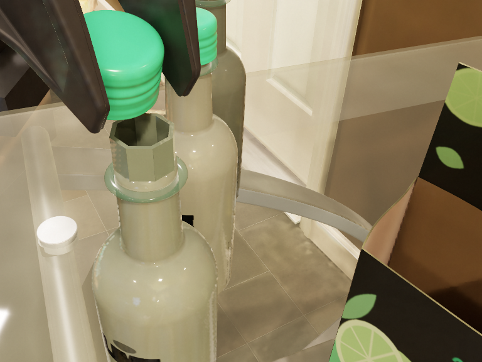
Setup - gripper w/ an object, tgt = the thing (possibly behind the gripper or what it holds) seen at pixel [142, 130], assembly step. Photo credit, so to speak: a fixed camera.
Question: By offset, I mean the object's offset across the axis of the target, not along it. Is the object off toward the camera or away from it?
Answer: toward
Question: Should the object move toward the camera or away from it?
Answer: away
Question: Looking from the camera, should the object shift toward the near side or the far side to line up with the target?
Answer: Far side
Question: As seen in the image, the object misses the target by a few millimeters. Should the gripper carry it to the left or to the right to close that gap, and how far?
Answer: To the right, 7.2 mm
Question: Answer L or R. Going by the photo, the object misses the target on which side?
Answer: L
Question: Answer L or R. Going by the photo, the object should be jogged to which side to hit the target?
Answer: R
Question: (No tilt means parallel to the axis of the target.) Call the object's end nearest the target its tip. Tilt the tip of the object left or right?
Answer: Right
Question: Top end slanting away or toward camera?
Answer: toward
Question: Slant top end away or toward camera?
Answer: away
